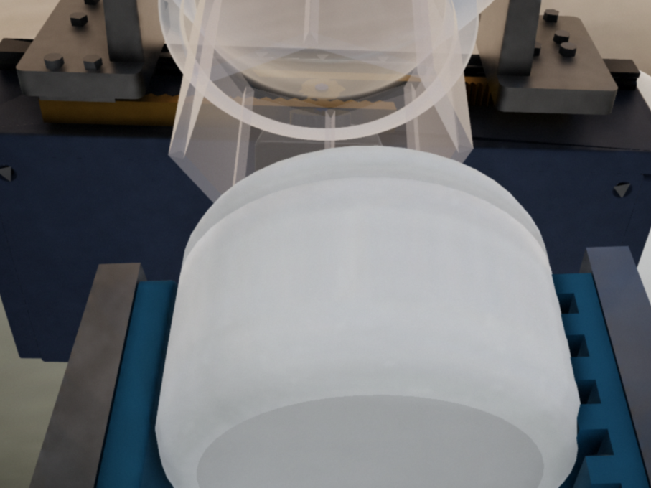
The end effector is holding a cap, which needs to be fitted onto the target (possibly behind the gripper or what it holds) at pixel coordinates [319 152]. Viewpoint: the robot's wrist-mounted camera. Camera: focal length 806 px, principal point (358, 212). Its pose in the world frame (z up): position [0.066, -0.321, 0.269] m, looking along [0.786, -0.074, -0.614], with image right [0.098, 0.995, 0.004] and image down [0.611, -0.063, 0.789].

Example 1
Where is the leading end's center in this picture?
(364, 259)
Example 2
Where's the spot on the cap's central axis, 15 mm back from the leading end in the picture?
(368, 402)
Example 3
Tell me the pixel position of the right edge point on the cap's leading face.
(531, 259)
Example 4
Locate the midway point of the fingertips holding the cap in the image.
(365, 321)
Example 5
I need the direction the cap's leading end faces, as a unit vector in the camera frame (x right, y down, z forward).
[-0.02, -0.74, 0.68]
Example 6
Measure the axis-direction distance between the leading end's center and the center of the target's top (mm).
6.3
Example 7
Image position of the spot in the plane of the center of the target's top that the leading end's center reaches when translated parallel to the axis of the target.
(363, 206)
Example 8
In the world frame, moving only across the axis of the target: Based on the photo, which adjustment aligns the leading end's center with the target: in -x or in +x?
-x
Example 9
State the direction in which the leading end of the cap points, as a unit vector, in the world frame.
[0.08, -0.02, -1.00]
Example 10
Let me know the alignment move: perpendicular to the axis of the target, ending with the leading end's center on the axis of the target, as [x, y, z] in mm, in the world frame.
[-8.3, -3.2, 0.0]
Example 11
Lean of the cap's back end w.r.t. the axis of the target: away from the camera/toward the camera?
Toward
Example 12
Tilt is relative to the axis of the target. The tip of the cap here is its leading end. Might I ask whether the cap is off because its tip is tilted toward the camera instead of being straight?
No
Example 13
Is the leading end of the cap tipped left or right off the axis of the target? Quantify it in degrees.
1 degree left
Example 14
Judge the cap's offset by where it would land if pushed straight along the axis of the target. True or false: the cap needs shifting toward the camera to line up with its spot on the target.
True
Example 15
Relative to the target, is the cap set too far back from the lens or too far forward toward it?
Too far back from the lens, 7.9 mm.
